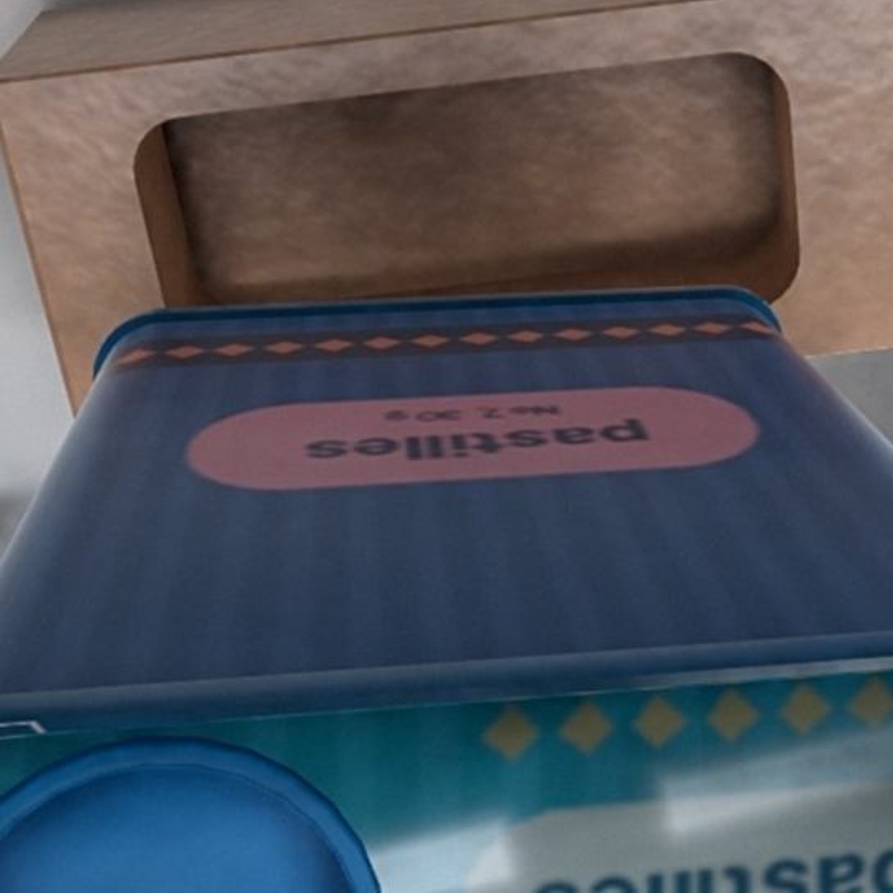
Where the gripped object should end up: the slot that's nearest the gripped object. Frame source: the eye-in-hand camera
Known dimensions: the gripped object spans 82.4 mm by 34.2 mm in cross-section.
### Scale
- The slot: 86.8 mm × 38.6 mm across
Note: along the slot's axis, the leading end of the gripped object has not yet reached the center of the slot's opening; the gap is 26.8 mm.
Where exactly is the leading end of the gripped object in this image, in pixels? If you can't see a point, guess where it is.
(448, 433)
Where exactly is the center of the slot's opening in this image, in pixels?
(471, 217)
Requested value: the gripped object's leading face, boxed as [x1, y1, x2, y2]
[96, 283, 778, 586]
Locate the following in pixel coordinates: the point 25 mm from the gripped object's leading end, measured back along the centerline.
(463, 513)
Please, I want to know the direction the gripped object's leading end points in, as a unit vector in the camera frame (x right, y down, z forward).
[-0.13, -0.10, 0.99]
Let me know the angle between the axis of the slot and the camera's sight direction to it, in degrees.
27
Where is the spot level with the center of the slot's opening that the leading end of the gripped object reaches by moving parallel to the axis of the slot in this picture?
(456, 318)
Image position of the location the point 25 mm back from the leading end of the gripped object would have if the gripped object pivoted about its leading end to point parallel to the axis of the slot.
(437, 571)
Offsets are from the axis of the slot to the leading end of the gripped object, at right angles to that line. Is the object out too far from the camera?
Yes
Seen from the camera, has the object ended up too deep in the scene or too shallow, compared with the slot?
Too deep
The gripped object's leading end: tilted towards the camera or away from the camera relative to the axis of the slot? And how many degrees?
16° away
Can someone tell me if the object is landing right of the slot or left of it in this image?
It's landing left of it.
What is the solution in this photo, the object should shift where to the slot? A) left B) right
B
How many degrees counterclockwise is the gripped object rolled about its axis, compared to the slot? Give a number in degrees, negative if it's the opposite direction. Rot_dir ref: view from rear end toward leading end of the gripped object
-7
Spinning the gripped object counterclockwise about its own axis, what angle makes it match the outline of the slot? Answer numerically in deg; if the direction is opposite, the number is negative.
7
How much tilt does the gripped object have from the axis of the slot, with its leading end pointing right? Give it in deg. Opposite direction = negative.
-5
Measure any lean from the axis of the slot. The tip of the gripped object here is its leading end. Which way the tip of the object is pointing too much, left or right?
It points too much to the left.
